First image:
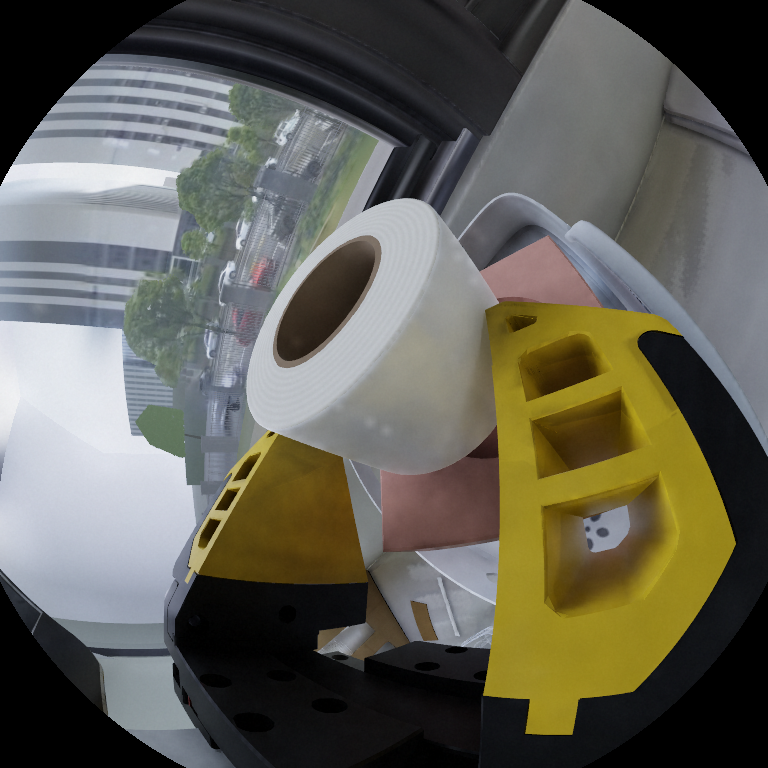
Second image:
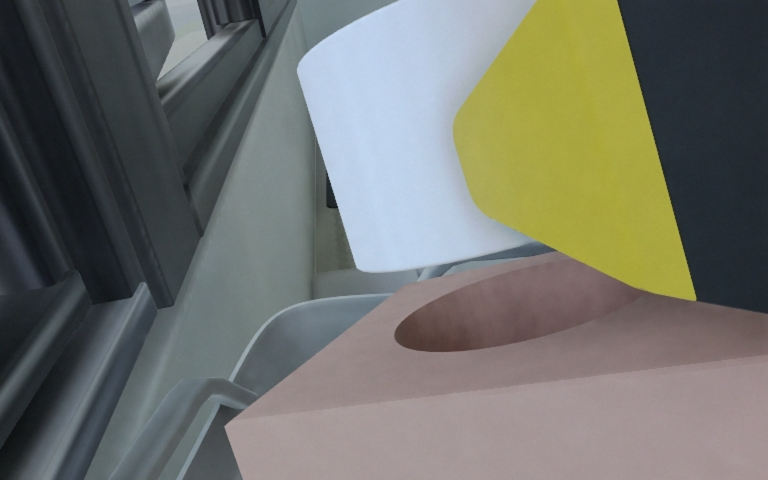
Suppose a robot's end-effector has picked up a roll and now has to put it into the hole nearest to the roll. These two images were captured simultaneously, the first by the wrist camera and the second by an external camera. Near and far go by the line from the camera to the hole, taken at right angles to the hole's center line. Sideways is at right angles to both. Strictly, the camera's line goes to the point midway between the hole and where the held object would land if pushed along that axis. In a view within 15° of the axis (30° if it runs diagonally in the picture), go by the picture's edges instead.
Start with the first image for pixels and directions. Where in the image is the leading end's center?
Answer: [421, 373]

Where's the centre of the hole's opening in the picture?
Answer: [490, 368]

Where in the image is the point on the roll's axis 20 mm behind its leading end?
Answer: [380, 342]

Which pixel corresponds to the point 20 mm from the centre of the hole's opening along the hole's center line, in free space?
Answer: [466, 338]

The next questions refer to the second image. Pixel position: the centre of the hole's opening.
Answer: [520, 297]

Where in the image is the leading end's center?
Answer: [502, 224]

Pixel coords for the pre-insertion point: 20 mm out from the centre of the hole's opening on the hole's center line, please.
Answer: [497, 219]

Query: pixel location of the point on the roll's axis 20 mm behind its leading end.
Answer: [477, 132]

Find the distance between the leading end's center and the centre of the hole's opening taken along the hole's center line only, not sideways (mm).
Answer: 21

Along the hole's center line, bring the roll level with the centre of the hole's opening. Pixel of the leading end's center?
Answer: [529, 317]

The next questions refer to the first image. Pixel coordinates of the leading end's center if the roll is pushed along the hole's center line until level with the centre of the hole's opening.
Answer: [452, 398]

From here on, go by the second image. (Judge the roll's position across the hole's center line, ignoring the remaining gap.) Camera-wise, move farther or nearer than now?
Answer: Farther

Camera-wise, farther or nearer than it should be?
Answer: Nearer

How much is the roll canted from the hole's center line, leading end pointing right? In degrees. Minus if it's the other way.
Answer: -1

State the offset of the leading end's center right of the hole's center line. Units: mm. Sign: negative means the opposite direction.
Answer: 1

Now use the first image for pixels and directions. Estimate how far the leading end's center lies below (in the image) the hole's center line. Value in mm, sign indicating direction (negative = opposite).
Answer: 18

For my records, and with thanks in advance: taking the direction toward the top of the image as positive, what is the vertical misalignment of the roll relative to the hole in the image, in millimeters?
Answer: -18 mm
